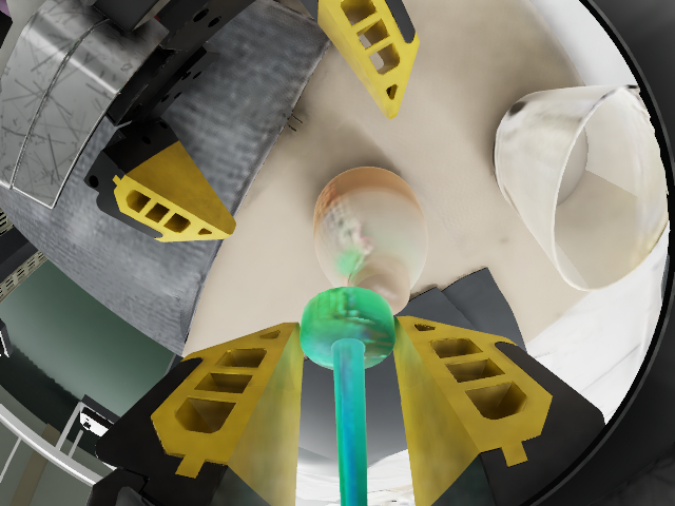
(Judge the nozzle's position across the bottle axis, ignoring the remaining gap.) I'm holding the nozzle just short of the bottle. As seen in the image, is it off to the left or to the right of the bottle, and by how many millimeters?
To the left, 13.6 mm
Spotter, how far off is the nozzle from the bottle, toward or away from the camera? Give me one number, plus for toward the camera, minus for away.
+7.8 mm
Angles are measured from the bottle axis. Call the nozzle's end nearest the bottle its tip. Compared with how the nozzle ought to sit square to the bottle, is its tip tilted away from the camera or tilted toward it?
Toward it
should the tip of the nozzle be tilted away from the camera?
yes
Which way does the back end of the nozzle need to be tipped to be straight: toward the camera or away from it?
The back end needs to be tipped toward the camera.
